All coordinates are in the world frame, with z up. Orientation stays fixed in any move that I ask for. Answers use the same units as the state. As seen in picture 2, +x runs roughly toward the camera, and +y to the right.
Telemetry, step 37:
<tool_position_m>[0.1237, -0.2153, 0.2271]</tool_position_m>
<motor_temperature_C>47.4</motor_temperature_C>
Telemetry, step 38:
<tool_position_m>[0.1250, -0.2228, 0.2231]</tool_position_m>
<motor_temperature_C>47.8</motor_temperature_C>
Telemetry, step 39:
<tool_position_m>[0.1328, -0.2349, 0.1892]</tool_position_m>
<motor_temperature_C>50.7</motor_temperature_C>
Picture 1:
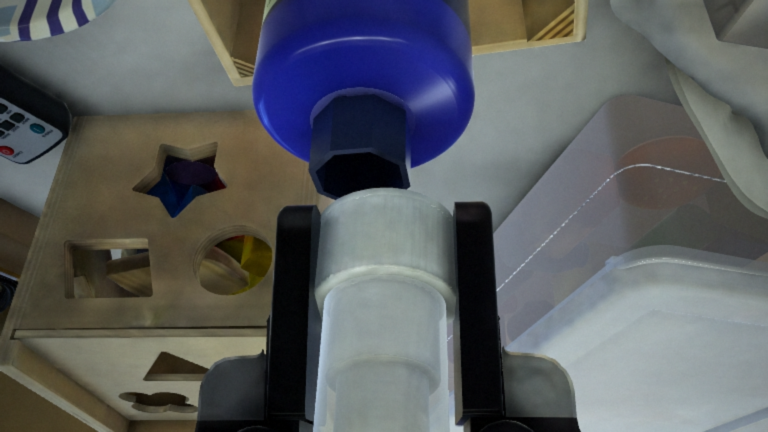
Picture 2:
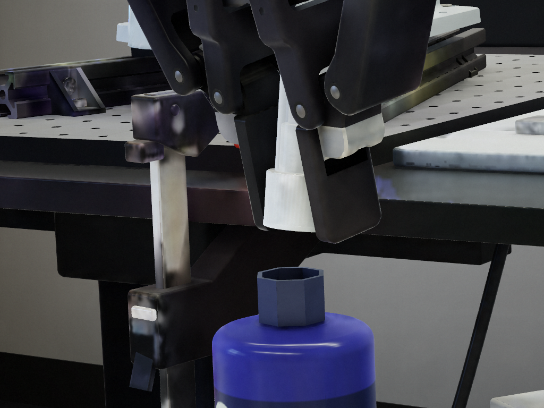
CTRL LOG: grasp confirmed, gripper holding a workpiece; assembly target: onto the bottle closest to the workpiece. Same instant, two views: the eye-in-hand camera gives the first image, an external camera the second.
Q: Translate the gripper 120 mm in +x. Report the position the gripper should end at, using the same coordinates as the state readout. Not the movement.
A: [0.2528, -0.2349, 0.1892]
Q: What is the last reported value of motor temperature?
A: 50.7 C
